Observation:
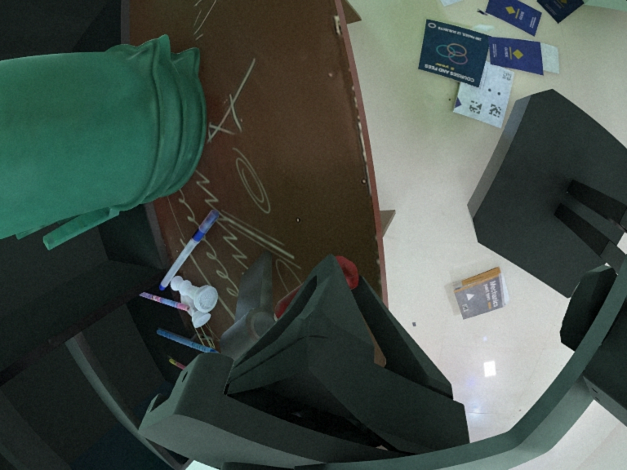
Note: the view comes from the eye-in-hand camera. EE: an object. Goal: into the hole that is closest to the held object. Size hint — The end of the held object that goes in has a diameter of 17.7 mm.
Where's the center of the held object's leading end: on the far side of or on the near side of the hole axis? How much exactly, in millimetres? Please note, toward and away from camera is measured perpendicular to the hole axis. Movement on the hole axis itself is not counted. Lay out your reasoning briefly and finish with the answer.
Leading end at [279, 317], hole at [266, 327]
Gap along the axis ≈ 12.7 mm
Pushed straight in, it lands at [269, 324]
Its miss has a component of 4.3 px to the far side
Scale that way ≈ 1.14 px/mm
Offset = 4.3 / 1.14 = 3.8 mm
=> far side, 3.8 mm

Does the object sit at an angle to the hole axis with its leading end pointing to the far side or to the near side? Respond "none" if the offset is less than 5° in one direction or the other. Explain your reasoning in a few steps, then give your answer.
If it were straight, the object would be seen about 42° from end-on
It's seen about 39° from end-on
Its tail end leans 42 - 39 = 3° to the near side, so its leading end points to the far side
=> none

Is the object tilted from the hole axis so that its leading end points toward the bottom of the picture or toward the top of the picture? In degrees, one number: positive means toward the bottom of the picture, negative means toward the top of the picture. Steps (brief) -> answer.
Leading end at [279, 317]
50 mm back along its center line: [328, 283]
If it were straight, that would be at [330, 280]
The difference has a component of 1.6 px toward the bottom of the picture
At about 1.87 px/mm, that's 1.6 / 1.87 = 0.9 mm
Its tail end leans asin(0.9 / 50) = 1° that way, so its leading end points toward the top of the picture
=> -1

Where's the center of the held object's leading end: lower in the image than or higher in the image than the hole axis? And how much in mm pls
higher, 0.2 mm

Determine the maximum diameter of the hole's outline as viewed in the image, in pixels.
28 px

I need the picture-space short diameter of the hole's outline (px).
22 px

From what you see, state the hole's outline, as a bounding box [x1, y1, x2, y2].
[253, 314, 278, 340]

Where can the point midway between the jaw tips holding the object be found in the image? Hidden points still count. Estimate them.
[339, 272]

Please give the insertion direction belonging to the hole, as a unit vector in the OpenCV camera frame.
[-0.62, 0.58, 0.53]

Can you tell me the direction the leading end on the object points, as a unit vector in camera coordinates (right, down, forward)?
[-0.60, 0.55, 0.58]

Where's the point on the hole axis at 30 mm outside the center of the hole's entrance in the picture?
[291, 309]

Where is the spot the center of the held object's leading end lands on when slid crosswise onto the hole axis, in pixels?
[276, 320]
